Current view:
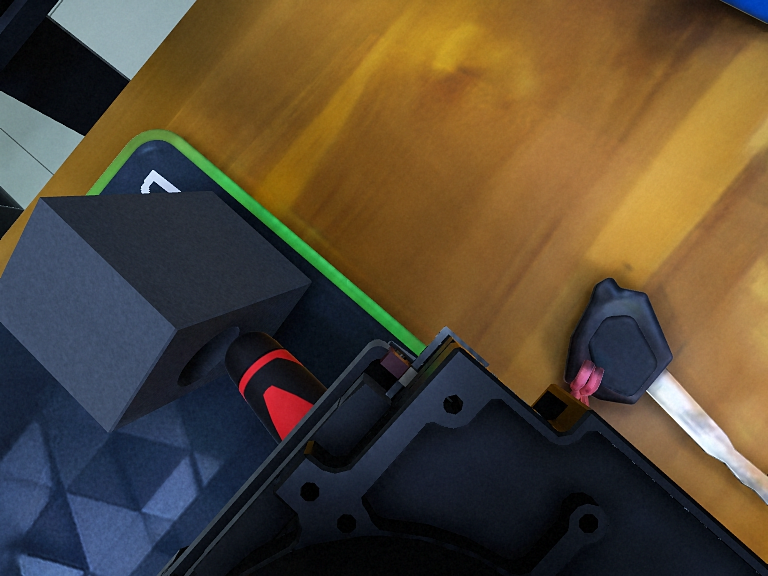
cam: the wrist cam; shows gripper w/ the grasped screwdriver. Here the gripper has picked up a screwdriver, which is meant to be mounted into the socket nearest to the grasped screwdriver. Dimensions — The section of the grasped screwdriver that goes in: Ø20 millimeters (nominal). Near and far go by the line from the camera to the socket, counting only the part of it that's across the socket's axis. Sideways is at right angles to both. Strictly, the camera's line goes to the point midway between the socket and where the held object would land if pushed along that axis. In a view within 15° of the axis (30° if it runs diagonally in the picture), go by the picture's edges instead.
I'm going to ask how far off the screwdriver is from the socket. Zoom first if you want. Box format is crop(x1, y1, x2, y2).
crop(120, 220, 320, 420)
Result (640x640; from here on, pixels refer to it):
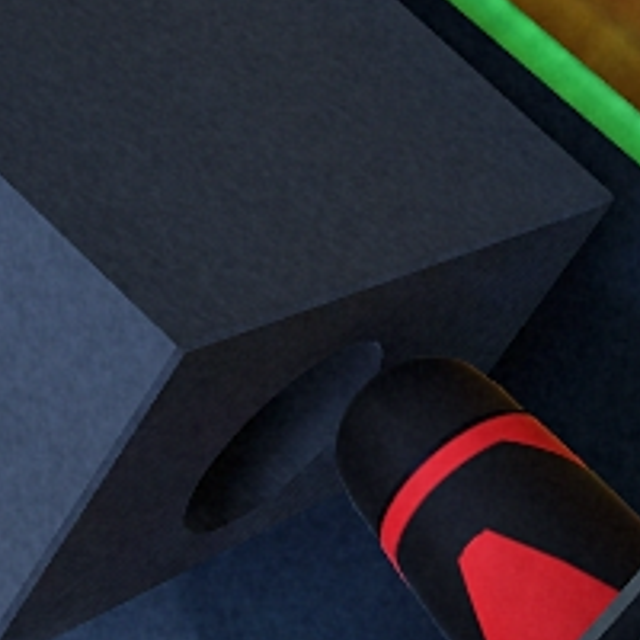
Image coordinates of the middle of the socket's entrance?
(286, 437)
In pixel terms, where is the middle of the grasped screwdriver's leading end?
(382, 394)
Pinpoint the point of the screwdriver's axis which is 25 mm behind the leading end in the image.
(543, 579)
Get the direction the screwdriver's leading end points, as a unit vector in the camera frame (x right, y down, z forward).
[-0.67, -0.63, 0.39]
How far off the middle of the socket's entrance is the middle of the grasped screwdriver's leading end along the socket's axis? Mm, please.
3.1 mm
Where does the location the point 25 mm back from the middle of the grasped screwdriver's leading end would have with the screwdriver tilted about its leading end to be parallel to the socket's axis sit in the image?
(572, 574)
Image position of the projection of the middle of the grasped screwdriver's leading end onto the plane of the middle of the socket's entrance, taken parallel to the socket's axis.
(359, 372)
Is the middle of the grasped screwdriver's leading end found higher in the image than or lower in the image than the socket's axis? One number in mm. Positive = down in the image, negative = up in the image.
-8.9
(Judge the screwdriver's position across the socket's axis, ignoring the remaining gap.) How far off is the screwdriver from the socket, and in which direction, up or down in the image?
8.9 mm up
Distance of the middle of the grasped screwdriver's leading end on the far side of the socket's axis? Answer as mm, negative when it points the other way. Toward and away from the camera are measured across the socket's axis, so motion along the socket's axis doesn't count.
1.5
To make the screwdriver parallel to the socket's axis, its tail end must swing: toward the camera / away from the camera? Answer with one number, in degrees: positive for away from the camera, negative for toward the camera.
13.4
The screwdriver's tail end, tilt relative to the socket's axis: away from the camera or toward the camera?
Toward
